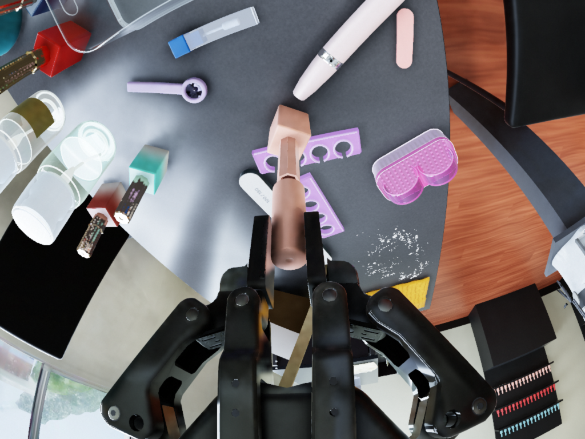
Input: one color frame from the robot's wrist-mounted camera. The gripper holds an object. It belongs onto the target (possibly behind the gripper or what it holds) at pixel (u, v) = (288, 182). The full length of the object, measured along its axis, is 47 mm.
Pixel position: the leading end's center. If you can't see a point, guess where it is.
[288, 191]
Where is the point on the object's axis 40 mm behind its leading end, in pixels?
[289, 247]
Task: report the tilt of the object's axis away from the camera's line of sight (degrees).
39°
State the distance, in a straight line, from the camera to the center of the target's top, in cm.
16.0 cm
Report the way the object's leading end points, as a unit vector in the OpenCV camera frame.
[-0.02, -0.71, 0.70]
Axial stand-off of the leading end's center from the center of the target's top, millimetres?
11 mm
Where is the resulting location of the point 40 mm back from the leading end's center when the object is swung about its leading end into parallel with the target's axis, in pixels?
[288, 249]
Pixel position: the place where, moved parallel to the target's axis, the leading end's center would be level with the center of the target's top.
[288, 179]
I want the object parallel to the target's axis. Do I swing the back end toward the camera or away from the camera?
Away
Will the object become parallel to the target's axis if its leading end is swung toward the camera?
Yes
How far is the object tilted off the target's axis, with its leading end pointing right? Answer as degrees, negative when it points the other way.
-1
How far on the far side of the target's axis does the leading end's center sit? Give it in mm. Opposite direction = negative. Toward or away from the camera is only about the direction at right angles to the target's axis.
-2
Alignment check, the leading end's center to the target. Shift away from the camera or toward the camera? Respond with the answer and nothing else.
Away
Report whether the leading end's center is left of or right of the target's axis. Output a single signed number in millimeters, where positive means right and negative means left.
0
